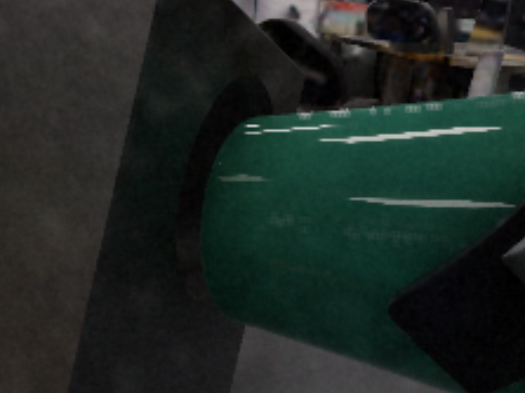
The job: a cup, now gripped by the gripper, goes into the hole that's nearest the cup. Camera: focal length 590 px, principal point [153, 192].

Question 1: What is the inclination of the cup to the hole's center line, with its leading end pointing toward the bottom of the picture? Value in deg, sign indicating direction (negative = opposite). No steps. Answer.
6
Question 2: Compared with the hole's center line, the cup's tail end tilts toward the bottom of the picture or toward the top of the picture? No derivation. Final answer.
Up
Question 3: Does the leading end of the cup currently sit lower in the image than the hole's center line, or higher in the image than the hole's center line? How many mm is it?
6.6 mm lower
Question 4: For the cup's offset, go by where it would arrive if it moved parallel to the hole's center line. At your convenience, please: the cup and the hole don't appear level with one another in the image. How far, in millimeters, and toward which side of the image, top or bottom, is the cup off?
Toward the bottom, 6.6 mm
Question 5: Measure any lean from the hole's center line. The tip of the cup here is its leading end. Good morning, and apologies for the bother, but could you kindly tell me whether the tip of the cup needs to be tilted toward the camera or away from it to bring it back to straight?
Toward
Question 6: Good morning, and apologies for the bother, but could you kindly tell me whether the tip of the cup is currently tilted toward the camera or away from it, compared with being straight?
Away
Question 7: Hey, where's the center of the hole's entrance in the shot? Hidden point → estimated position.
[231, 189]
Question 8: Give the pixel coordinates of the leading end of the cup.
[241, 215]
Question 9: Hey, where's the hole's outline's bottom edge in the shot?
[204, 299]
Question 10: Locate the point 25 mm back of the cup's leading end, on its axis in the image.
[326, 226]
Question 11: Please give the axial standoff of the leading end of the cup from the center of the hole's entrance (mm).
3.5
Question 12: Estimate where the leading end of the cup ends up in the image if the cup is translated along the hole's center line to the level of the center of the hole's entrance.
[230, 212]
